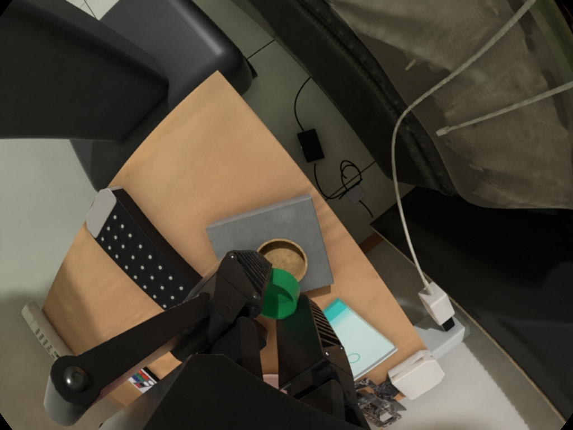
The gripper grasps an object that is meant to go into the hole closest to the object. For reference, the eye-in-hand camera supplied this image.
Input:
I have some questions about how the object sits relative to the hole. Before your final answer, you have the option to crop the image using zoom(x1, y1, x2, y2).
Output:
zoom(220, 180, 360, 320)
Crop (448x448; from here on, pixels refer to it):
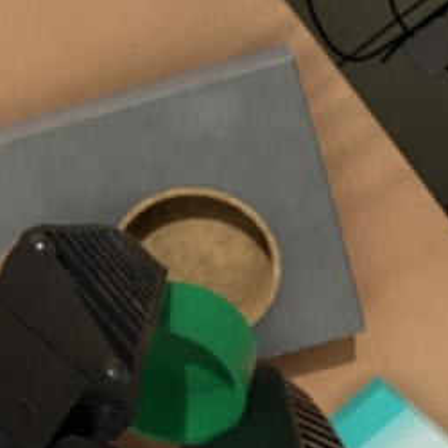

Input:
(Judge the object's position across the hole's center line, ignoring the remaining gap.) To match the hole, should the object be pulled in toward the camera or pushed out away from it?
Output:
Pulled in

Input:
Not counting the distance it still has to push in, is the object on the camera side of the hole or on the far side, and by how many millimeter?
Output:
On the far side, 12.2 mm.

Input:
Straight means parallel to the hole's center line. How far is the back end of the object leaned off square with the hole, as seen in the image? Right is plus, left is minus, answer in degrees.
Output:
-8°

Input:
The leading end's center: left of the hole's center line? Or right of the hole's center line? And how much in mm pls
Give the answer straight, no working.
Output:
Left, 0.4 mm

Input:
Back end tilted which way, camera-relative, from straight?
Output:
Away from the camera.
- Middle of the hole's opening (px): (193, 269)
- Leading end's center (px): (182, 339)
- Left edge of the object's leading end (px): (109, 322)
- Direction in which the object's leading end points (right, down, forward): [0.19, -0.36, 0.91]
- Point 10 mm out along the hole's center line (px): (190, 290)
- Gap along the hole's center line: 7.5 mm
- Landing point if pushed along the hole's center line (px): (184, 322)
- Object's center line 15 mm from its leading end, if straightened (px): (177, 378)
